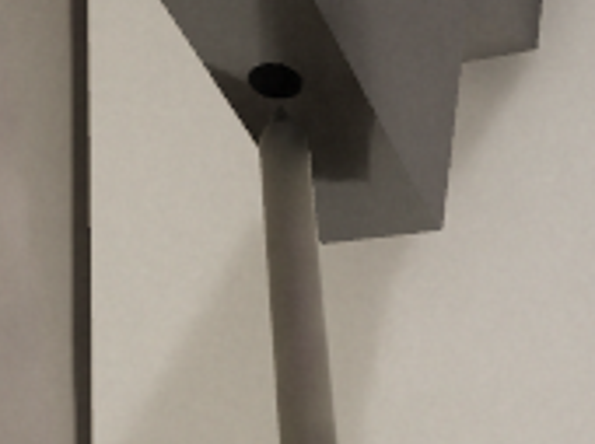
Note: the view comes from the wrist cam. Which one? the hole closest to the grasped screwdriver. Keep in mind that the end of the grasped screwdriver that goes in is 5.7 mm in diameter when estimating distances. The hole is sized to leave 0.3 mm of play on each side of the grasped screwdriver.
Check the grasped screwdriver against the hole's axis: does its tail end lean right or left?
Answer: right
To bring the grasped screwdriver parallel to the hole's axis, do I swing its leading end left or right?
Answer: right
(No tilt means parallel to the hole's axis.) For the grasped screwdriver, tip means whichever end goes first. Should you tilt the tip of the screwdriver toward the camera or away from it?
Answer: toward
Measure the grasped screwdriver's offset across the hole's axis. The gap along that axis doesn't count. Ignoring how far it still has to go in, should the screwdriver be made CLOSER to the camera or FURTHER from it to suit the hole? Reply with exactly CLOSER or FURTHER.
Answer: CLOSER
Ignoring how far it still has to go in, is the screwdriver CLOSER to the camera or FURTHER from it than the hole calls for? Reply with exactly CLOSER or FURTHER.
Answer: FURTHER
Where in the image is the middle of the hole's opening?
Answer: (275, 81)
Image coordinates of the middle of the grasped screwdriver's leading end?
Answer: (280, 104)
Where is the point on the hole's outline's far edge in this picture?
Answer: (272, 98)
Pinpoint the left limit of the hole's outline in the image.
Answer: (247, 76)
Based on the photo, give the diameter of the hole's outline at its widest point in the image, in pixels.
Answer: 56 px
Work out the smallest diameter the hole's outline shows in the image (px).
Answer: 35 px
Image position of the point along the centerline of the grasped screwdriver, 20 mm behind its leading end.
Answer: (289, 219)
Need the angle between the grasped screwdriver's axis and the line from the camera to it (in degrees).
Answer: 36 degrees
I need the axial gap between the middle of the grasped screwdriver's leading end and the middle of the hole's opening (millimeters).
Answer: 0.7 mm
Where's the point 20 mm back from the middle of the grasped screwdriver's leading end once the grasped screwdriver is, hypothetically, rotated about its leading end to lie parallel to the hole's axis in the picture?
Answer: (257, 255)
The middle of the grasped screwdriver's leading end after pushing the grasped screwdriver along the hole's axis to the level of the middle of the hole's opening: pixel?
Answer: (281, 99)
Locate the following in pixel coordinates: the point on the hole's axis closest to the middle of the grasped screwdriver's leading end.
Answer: (274, 86)
